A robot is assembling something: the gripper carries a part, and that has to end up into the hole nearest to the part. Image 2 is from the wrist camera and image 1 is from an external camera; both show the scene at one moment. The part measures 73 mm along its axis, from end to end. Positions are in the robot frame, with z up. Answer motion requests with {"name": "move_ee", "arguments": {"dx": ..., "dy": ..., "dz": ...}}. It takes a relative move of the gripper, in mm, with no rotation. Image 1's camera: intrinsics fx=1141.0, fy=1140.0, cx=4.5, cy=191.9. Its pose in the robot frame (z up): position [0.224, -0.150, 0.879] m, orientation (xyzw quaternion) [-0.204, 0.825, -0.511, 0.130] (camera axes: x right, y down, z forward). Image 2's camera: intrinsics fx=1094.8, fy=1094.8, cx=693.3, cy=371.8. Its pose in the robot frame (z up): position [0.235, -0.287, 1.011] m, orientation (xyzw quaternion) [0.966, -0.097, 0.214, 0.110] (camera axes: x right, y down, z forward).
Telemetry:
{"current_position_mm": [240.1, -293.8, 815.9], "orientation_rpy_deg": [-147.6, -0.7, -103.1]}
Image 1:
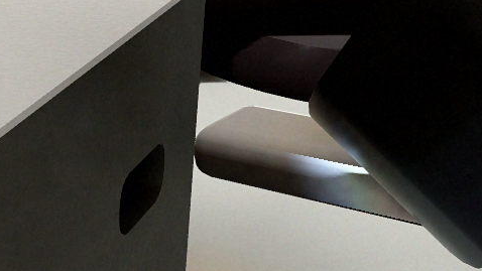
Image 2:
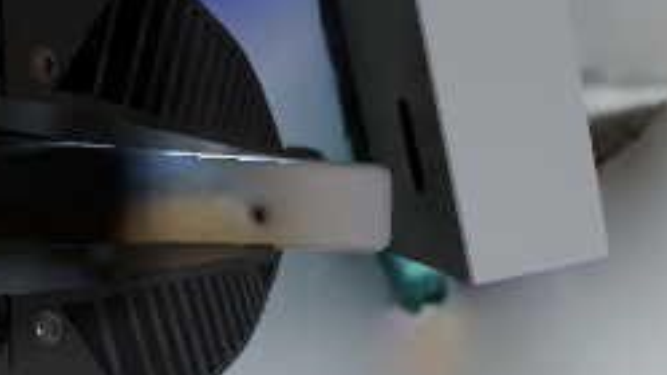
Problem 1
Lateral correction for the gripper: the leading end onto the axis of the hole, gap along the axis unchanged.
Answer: {"name": "move_ee", "arguments": {"dx": 0.0, "dy": 10.1, "dz": -5.7}}
